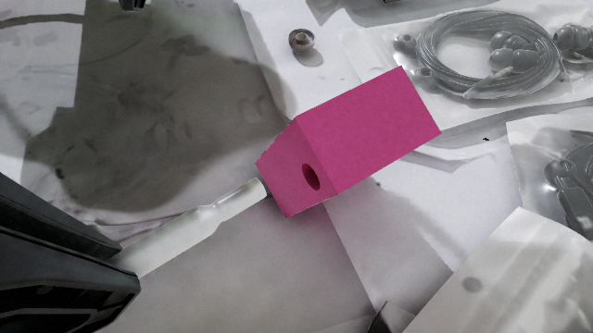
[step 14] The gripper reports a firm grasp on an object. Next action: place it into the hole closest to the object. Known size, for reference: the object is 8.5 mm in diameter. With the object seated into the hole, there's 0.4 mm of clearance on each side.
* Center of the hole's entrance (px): (310, 176)
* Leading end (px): (261, 186)
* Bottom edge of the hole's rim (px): (318, 190)
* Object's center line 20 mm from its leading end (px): (197, 224)
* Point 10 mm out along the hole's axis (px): (283, 191)
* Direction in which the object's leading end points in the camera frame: [0.81, -0.48, 0.33]
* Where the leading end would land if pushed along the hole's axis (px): (313, 158)
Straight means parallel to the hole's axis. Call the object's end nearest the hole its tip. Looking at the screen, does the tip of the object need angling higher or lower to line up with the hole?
Lower
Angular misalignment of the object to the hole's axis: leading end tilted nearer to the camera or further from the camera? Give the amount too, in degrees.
3° nearer
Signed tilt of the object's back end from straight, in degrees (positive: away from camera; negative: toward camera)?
+3°
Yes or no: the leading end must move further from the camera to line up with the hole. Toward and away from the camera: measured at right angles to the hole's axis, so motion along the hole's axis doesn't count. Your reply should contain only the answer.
Yes
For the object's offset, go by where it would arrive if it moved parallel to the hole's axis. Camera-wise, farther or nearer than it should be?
Nearer
